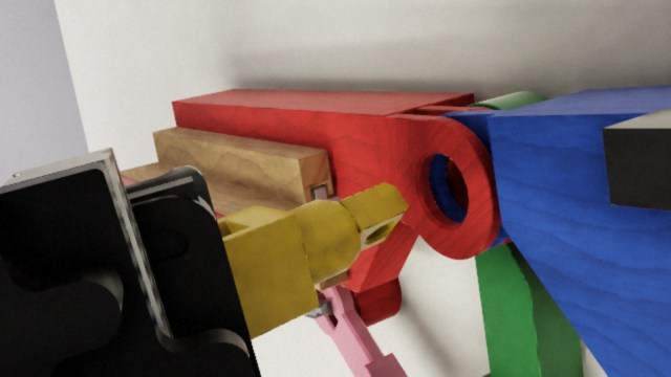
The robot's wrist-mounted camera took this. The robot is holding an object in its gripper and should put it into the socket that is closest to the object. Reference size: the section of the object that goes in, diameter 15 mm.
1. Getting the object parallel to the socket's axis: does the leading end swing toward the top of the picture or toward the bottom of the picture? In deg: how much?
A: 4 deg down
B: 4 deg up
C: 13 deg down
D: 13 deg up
A

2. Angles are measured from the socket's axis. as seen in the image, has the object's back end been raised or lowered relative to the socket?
it's been lowered.

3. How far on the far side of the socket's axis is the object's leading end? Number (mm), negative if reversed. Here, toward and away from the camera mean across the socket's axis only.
7.2

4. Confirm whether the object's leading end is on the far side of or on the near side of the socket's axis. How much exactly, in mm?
7.2 mm to the far side

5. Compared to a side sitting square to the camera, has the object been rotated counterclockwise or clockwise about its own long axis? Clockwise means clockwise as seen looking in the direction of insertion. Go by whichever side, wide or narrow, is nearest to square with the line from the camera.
Counterclockwise

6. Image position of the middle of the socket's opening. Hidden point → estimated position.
[440, 190]

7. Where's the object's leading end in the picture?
[393, 208]

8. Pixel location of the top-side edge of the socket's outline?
[427, 153]

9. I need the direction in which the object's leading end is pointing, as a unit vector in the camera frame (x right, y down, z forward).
[0.81, -0.32, 0.49]

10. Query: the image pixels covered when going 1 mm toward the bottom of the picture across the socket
4.1

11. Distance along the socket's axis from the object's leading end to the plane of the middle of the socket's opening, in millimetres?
9.8 mm

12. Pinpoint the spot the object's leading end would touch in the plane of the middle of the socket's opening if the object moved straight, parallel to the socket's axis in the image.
[424, 197]

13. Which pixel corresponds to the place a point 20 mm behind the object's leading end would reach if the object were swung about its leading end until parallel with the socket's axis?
[325, 230]
